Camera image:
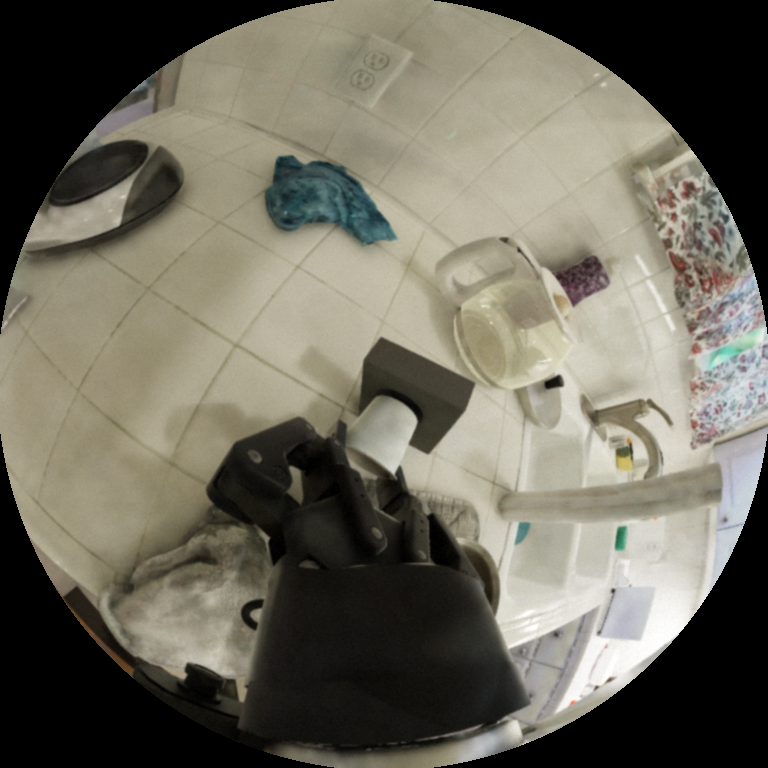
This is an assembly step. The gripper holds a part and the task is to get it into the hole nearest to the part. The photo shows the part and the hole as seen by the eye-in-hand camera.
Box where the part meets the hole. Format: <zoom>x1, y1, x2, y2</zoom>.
<zoom>330, 360, 440, 470</zoom>
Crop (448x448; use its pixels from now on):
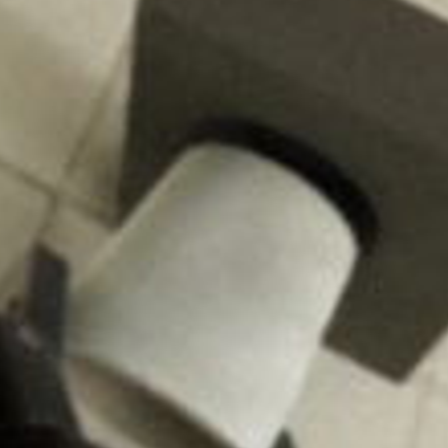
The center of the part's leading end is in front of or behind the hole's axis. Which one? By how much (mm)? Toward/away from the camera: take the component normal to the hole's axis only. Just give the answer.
0.3 mm in front
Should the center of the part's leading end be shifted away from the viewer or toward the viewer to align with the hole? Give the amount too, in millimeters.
0.3 mm away
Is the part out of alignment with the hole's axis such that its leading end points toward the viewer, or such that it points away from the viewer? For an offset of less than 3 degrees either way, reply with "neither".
toward
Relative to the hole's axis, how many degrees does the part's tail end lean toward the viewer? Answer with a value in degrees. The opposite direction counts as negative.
-4
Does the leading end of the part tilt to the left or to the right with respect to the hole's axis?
right
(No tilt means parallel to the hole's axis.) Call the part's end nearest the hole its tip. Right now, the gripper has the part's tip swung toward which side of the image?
Right
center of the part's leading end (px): (269, 206)
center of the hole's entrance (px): (276, 195)
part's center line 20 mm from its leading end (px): (213, 296)
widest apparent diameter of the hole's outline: 226 px
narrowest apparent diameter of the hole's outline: 109 px
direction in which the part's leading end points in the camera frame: [0.50, -0.73, 0.46]
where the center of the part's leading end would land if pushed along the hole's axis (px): (276, 195)
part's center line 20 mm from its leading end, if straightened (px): (218, 295)
